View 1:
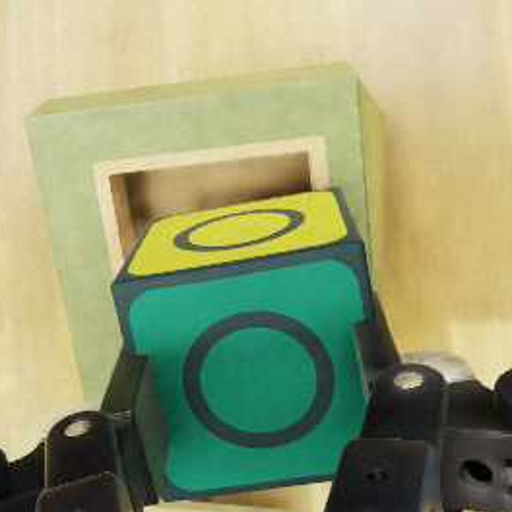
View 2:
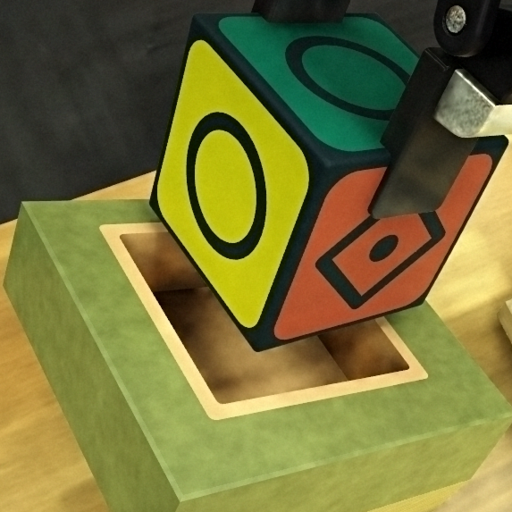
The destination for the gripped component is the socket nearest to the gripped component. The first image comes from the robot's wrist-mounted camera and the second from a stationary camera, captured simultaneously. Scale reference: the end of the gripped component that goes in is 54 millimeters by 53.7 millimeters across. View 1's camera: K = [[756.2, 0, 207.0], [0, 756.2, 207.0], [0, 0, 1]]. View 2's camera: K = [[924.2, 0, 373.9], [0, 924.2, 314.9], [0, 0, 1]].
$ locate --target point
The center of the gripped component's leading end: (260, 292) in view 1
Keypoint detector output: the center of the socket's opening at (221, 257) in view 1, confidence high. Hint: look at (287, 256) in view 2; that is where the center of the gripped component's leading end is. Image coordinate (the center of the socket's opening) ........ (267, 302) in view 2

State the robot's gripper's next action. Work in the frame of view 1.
Tilt the gripped component's rear end 2° to the right and 5° further from the camera, pivoting on its leading end. Twist it 4° clockwise, as seen from its rear end. Shift the gripped component 11.2 mm to the left and 8.1 mm nearer to the camera. Then push it straight in.
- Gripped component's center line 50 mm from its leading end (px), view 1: (256, 371)
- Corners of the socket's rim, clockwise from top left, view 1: (107, 174), (312, 150), (330, 335), (140, 353)
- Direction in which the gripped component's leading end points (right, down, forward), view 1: [0.09, -0.23, 0.97]
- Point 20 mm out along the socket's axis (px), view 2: (295, 241)
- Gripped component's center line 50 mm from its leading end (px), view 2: (349, 91)
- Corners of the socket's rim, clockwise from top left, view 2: (117, 233), (303, 225), (412, 369), (219, 405)
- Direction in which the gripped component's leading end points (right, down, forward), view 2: [-0.33, 0.69, 0.64]
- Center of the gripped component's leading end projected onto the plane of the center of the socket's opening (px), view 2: (280, 273)
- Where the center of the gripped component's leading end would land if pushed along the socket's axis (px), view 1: (260, 284)

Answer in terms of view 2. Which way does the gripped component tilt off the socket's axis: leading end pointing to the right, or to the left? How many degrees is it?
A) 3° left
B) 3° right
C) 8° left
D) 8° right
B

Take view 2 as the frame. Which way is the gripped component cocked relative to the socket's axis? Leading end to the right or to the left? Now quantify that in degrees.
Right, 3°
